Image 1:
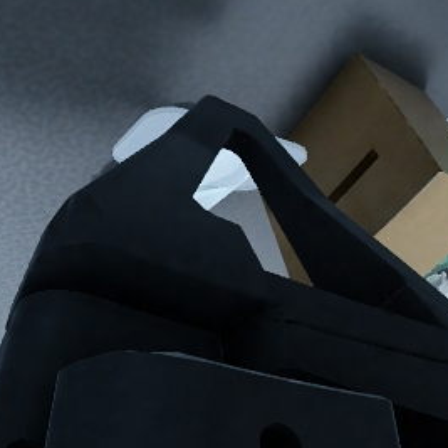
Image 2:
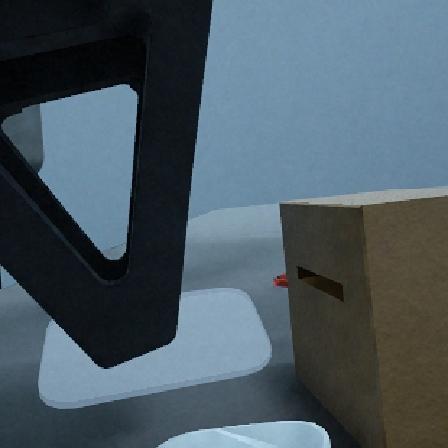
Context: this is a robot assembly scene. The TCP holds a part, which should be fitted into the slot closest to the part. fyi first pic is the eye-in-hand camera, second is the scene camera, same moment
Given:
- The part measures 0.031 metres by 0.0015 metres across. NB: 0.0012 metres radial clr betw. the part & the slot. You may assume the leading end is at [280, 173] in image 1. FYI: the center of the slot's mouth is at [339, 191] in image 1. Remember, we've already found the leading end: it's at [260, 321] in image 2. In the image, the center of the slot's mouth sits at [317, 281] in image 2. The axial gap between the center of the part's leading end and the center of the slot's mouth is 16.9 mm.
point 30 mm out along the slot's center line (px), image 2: [199, 300]
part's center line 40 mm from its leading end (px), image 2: [78, 350]
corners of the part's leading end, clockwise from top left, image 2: [247, 290], [275, 354], [275, 359], [247, 295]
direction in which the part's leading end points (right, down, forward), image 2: [0.95, -0.06, 0.31]
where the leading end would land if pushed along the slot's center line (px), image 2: [326, 309]
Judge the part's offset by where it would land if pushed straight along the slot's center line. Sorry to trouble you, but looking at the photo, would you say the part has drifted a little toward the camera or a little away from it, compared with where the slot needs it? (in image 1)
away
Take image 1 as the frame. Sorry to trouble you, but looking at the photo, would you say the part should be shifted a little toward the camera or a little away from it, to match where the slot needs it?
toward
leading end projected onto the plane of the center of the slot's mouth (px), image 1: [322, 187]
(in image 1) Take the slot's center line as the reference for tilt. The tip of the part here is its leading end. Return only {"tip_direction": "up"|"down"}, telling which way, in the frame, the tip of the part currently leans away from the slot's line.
{"tip_direction": "up"}
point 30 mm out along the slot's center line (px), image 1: [259, 166]
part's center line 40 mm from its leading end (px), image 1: [154, 140]
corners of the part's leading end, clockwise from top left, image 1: [254, 186], [310, 154], [310, 159], [254, 191]
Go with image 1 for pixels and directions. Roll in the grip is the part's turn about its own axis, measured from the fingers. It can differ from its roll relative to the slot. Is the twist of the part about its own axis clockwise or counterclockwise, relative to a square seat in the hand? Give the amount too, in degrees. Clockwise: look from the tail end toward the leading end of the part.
clockwise, 22°
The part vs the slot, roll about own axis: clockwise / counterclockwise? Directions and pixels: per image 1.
clockwise
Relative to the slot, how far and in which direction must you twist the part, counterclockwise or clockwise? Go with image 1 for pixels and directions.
Twist it 23° counterclockwise.
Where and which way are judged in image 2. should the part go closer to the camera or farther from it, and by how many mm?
farther from the camera, 3 mm
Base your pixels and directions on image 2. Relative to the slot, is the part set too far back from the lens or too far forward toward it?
Too far forward toward the lens, 3 mm.
